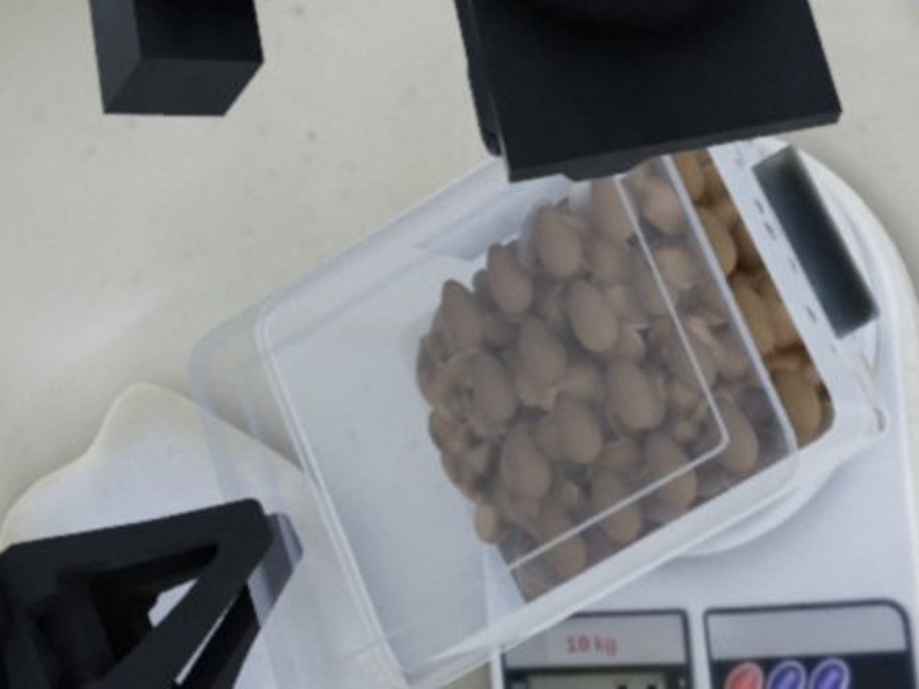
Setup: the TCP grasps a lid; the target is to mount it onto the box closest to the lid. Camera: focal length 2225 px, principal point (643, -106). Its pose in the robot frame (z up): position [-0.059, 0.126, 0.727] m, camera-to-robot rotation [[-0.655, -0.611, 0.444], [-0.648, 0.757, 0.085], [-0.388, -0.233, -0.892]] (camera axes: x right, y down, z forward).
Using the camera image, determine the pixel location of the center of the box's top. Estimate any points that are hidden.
(535, 369)
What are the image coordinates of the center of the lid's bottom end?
(481, 409)
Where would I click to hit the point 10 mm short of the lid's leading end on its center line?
(465, 403)
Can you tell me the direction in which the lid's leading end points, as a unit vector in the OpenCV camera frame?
[0.41, 0.38, 0.83]
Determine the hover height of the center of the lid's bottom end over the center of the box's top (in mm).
21
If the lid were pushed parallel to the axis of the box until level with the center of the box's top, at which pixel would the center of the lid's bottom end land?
(514, 411)
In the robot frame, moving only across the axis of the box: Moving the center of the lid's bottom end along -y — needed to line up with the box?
Yes
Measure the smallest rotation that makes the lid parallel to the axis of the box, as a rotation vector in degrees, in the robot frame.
[-5, -7, 0]
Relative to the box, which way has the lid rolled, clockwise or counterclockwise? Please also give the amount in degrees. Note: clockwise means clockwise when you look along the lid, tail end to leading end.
0 deg
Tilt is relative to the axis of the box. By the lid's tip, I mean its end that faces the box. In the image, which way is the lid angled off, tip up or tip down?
Tip down
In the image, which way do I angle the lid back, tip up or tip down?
Tip up
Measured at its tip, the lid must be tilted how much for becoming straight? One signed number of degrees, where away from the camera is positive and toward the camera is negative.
+2°
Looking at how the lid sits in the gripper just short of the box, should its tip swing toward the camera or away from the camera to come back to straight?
Its tip should swing 2° away from the camera.
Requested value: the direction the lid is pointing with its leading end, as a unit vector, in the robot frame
[-0.13, 0.09, -0.99]
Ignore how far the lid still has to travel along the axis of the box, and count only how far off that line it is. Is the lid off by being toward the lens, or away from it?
Away from the lens, 6 mm.
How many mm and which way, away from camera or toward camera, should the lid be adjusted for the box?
6 mm toward the camera.
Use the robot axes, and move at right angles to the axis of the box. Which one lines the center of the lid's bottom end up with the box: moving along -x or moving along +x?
+x
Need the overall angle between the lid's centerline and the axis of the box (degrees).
9
